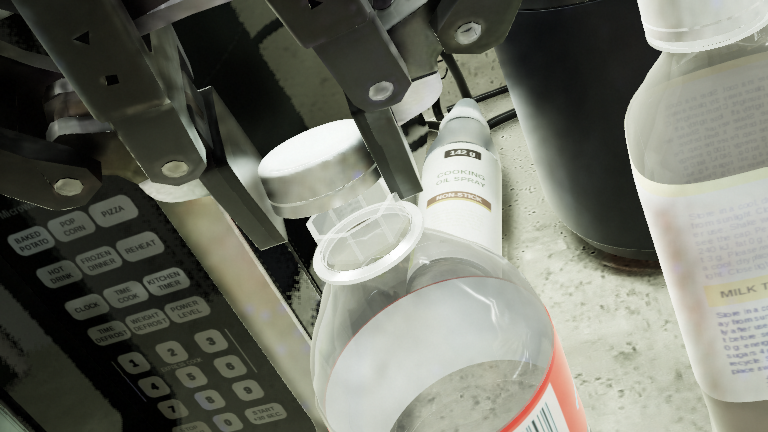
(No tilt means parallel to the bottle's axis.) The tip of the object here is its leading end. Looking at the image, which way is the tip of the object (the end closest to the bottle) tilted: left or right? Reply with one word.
left
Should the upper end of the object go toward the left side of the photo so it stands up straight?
Yes
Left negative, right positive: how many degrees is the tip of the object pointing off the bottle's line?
-5°
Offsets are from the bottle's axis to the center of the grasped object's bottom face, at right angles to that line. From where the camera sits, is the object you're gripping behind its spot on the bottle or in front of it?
Behind
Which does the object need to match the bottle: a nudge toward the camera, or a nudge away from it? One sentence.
It needs a nudge toward the camera.
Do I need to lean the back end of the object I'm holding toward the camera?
Yes.
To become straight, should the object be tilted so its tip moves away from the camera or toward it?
It should be tilted so its tip moves away from the camera.
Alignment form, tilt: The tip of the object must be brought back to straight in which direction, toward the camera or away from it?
The tip must be brought back 7° away from the camera.
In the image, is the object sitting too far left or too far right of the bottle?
Left
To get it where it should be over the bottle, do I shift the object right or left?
right
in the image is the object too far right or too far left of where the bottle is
too far left
